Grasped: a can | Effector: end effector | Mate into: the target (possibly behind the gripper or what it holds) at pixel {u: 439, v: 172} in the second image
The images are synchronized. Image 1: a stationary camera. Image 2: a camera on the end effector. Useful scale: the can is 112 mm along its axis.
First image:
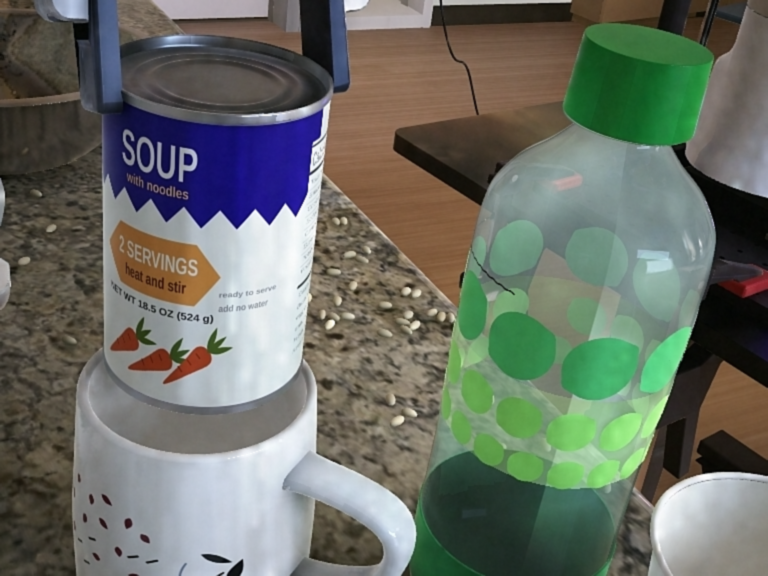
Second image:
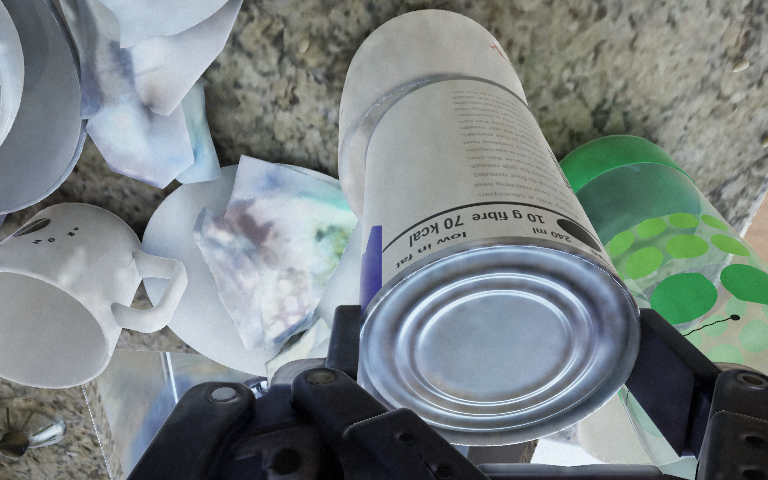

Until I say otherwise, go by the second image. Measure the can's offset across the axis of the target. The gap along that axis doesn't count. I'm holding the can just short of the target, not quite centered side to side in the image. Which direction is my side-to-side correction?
Leftward.
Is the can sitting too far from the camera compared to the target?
No
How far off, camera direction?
6.7 mm too close to the camera.
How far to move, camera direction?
6.7 mm away from the camera.
